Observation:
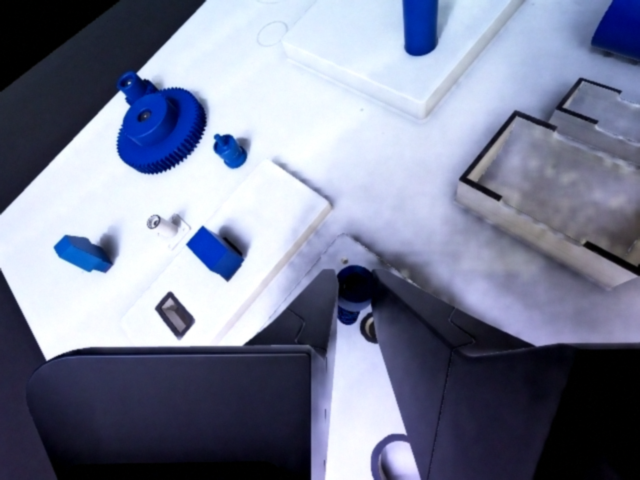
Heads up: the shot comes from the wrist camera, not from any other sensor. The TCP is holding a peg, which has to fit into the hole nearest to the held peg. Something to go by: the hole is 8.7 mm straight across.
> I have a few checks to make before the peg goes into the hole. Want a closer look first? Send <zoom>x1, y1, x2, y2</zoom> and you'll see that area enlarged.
<zoom>290, 250, 420, 380</zoom>
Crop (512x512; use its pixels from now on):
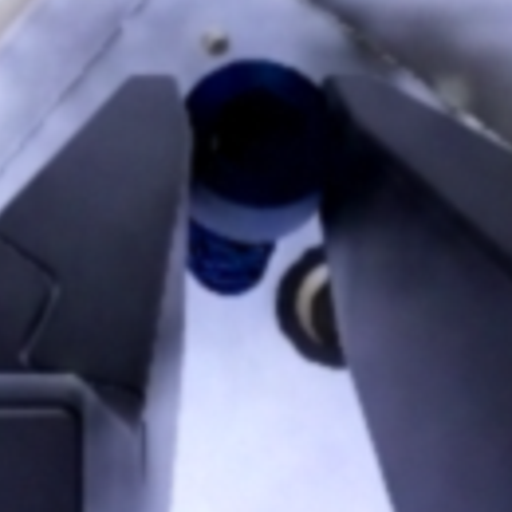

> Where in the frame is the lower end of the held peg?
[225, 255]

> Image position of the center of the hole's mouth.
[337, 304]

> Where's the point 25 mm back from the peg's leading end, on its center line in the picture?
[251, 154]

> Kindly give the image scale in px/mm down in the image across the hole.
9.9

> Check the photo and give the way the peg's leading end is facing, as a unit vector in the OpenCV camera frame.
[-0.01, 0.51, 0.86]

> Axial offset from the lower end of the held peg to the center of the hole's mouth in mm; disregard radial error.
Unclear from nearly end-on: probably 6 to 21 mm. A look from the side would settle it.

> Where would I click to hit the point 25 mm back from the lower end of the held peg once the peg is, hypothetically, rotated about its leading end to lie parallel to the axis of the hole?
[159, 211]

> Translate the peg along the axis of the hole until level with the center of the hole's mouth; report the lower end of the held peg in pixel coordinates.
[255, 274]

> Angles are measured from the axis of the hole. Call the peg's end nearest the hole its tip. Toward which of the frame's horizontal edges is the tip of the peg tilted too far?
Toward the bottom edge

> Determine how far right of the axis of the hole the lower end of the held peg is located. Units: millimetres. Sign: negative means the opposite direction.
-8.5

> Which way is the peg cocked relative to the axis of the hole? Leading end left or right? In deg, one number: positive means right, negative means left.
-17

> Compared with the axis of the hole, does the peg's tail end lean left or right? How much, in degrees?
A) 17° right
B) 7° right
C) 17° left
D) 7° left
A

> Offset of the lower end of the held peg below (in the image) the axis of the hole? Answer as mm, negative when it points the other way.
-3.3
